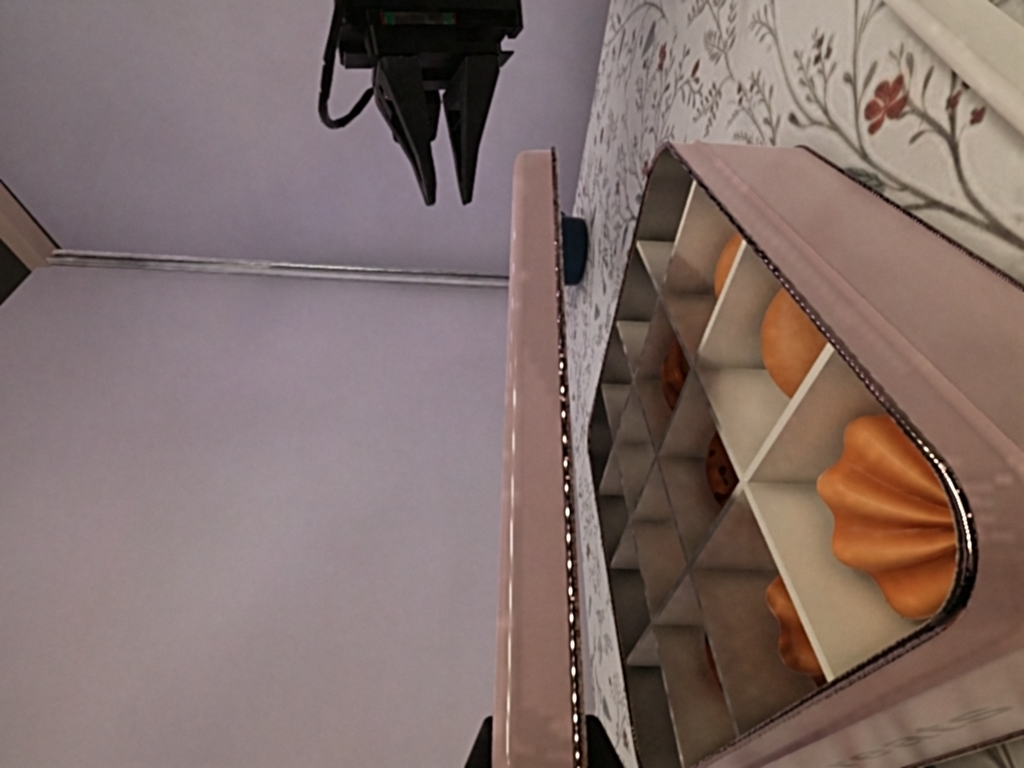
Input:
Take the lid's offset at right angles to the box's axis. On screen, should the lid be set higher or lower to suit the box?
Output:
higher
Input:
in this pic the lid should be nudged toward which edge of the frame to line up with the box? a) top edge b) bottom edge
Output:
a
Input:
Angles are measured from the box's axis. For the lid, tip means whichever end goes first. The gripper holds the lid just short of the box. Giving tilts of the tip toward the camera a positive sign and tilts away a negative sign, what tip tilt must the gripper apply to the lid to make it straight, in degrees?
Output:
-6°
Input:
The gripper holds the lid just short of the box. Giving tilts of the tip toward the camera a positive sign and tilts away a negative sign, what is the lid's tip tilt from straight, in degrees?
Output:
+6°
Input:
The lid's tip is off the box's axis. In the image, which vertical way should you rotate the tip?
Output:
Down
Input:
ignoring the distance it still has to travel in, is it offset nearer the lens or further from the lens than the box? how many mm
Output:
further from the lens, 7 mm
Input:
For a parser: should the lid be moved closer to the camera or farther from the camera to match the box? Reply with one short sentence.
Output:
It should be moved closer to the camera.
